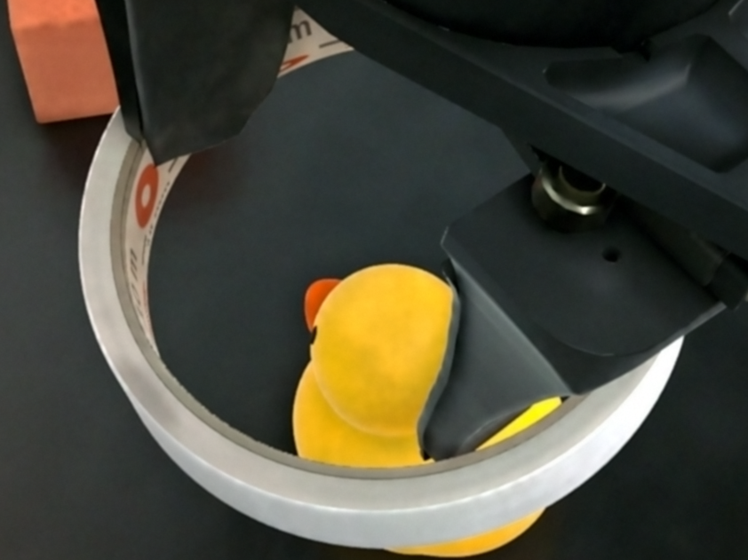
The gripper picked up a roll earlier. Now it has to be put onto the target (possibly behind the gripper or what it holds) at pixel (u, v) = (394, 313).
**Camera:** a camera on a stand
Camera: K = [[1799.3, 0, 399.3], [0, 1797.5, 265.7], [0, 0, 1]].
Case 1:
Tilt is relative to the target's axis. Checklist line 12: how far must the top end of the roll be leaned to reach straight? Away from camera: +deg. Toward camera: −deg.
4°
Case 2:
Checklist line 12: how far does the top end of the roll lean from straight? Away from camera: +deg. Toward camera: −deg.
-4°
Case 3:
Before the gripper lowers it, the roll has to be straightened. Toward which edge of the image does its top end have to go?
Right
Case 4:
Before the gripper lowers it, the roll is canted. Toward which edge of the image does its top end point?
Left
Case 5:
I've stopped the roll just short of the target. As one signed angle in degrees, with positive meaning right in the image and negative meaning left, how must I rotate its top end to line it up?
5°
